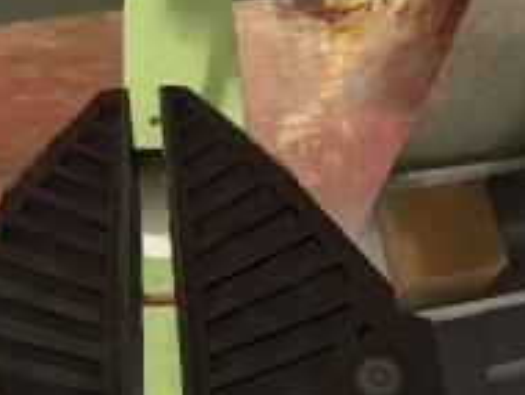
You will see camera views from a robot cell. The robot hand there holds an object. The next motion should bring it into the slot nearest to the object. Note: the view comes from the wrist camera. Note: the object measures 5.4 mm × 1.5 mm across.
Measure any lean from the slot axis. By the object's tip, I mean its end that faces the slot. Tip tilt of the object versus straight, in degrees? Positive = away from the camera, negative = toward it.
-5°
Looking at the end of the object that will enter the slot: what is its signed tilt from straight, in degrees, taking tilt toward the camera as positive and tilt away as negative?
5°
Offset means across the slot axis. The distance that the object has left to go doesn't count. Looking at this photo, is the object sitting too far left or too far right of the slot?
It's sitting too far right.
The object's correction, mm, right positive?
-1.3 mm
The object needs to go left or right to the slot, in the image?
Left
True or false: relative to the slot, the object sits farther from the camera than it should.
True
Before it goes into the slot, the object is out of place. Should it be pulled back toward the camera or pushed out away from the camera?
Pulled back
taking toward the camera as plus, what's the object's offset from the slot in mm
-5.4 mm
